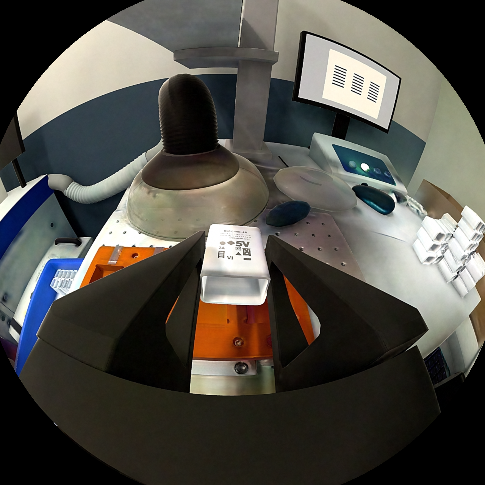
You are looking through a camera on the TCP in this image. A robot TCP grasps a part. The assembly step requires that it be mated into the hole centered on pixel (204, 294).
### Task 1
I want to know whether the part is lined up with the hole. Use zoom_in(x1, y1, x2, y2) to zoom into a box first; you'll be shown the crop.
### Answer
zoom_in(140, 170, 350, 380)
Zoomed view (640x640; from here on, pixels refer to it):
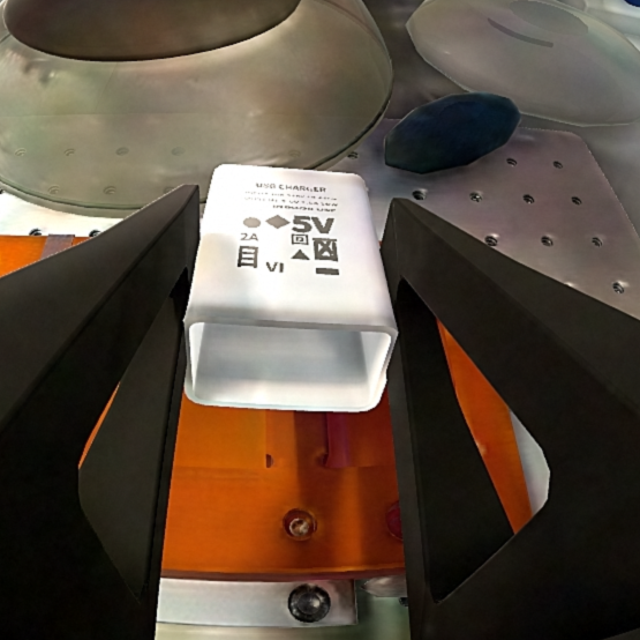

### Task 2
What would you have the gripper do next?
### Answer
Swing the part's top 4.1 deg left and 8.8 deg to the near side, pivoting on its bottom. Shift the part 21 mm left and 4 mm to the far side. Then guide it straight in.

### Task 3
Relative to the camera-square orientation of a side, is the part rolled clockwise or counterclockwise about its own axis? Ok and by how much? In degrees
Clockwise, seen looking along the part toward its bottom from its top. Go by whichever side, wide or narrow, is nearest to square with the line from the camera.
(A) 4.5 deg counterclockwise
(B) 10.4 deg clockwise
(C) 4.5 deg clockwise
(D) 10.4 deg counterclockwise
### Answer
A
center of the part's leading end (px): (281, 317)
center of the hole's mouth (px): (197, 380)
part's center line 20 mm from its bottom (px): (290, 241)
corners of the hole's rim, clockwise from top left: (137, 303), (272, 307), (273, 469), (113, 462)
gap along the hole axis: 32 mm
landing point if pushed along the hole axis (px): (278, 387)
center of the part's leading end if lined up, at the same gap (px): (181, 308)
